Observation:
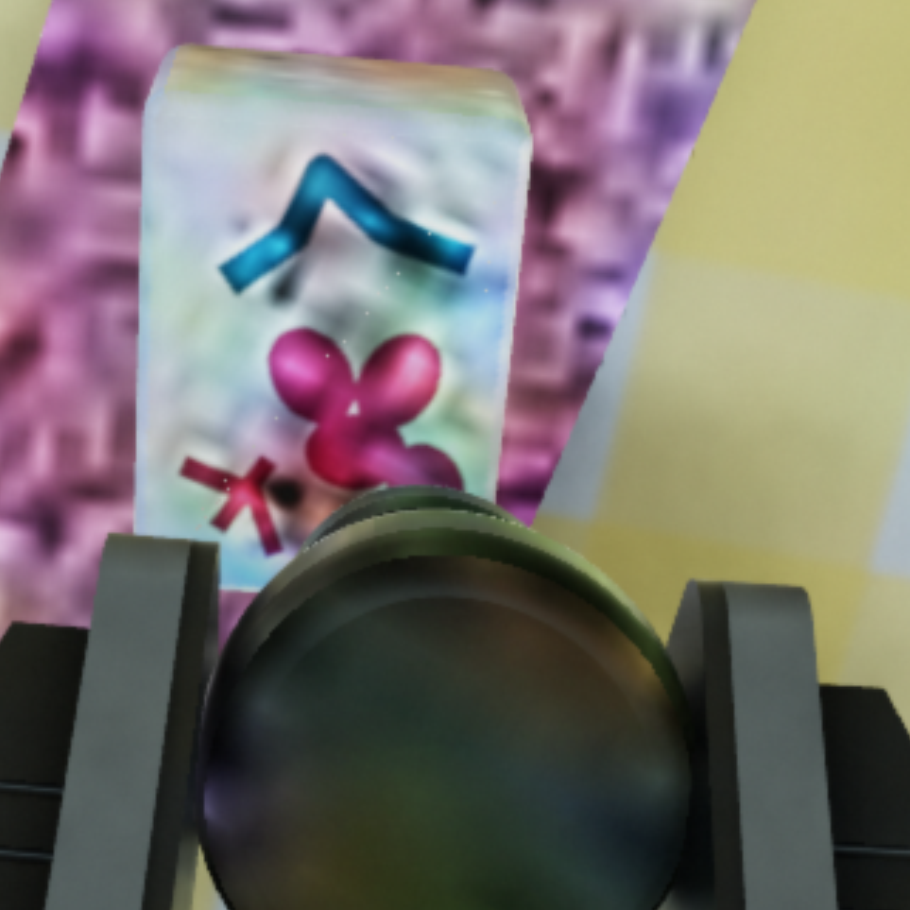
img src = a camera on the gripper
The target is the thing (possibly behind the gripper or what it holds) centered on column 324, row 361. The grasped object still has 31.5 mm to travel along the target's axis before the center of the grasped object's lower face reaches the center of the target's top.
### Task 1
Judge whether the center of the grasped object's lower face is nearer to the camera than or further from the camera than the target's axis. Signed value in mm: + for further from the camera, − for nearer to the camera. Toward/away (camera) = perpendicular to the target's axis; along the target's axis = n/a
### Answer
9
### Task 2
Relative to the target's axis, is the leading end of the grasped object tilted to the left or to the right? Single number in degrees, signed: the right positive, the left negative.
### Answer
0.2
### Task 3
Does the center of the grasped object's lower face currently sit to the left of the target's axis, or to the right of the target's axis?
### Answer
Right
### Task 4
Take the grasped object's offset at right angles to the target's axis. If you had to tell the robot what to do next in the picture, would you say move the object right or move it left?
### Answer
I'd say move it left.
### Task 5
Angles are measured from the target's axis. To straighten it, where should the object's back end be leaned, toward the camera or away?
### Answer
It should be leaned away from the camera.
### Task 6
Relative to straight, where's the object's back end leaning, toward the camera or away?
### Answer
It's leaning toward the camera.
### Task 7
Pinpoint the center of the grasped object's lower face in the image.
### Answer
[426, 624]
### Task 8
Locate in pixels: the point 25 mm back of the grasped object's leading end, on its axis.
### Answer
[437, 765]
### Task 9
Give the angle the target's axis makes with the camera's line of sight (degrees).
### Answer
18.9 deg
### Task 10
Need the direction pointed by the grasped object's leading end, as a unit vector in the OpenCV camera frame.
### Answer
[-0.01, -0.25, 0.97]
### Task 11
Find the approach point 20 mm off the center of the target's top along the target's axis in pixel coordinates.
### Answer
[321, 450]
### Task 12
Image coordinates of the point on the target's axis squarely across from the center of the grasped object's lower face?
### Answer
[319, 510]
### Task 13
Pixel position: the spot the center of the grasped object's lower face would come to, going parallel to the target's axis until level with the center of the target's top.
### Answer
[415, 460]
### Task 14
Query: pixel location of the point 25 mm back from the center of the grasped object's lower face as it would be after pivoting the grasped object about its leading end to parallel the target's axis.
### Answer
[439, 804]
